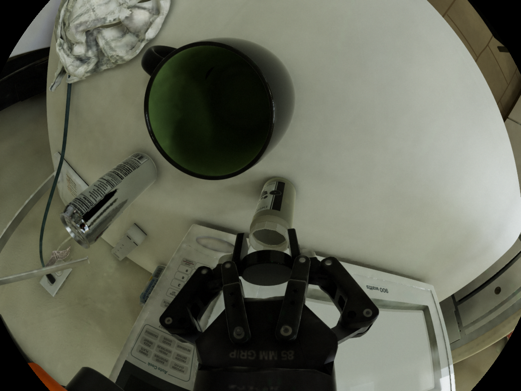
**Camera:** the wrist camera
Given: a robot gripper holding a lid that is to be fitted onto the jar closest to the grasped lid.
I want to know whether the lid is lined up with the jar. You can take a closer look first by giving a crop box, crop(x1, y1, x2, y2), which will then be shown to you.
crop(220, 190, 320, 290)
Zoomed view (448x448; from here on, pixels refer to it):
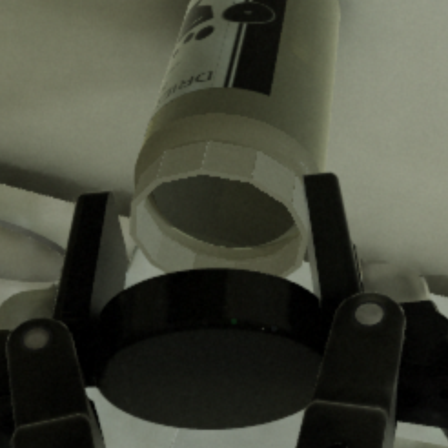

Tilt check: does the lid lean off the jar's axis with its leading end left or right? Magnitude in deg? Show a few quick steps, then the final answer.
Leading end at (213, 330)
10 mm back along its center line: (214, 376)
If it were straight, that would be at (204, 373)
The difference has a component of 10.5 px right
At about 5.41 px/mm, that's 10.5 / 5.41 = 1.9 mm
Its back end leans asin(1.9 / 10) = 11° that way, so its leading end points left
Final answer: left, 11 degrees

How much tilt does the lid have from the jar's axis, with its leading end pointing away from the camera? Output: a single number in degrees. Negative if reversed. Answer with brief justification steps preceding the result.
If it were straight, the lid would be seen about 55° from end-on
It's seen about 60° from end-on
Its back end leans 60 - 55 = 5° away from the camera, so its leading end points toward the camera
Final answer: -5

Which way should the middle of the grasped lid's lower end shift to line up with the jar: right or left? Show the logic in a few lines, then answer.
Leading end at (213, 330), jar at (217, 236)
Gap along the axis ≈ 24.2 mm
Pushed straight on, it lands at (232, 238)
Its miss has a component of 15.9 px right
Scale that way ≈ 4.76 px/mm
Offset = 15.9 / 4.76 = 3.3 mm
Final answer: left
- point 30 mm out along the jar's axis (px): (190, 351)
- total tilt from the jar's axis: 12 degrees
